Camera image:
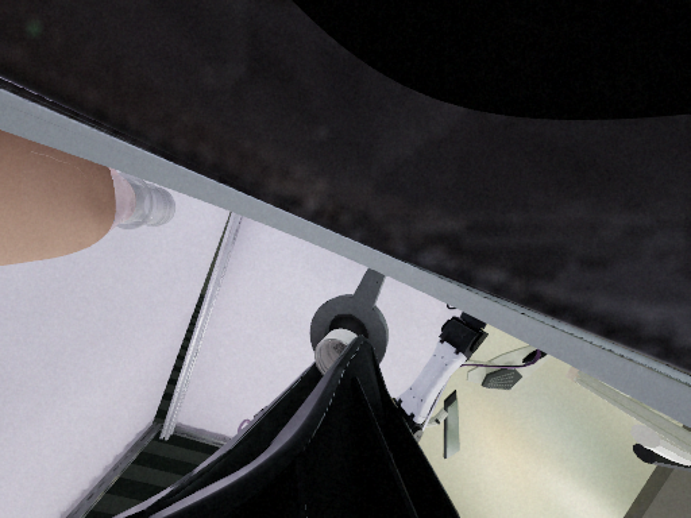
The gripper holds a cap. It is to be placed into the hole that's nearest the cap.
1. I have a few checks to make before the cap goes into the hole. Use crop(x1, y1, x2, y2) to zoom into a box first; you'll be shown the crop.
crop(270, 260, 410, 400)
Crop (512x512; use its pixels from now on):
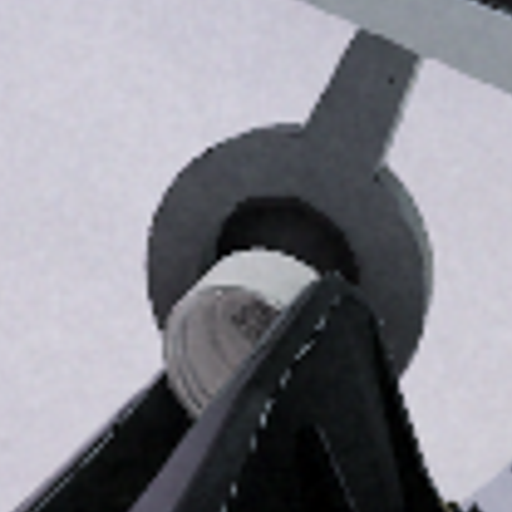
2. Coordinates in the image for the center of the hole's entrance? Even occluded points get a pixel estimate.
(277, 279)
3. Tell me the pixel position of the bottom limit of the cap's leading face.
(279, 395)
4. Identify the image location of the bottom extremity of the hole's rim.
(277, 365)
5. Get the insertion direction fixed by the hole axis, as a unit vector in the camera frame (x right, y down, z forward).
[0.30, 0.03, 0.95]
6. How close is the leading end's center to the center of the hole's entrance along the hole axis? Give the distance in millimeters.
9 mm
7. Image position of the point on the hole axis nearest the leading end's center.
(262, 295)
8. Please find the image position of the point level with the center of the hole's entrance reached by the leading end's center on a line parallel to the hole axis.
(287, 305)
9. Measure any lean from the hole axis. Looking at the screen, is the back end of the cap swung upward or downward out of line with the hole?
downward
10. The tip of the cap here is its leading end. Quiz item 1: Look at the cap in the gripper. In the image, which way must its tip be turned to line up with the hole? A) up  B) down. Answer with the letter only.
B
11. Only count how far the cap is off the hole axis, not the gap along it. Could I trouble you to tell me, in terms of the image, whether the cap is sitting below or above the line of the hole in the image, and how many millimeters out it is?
Below, 5 mm
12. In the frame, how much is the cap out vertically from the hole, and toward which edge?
5 mm, toward the bottom edge
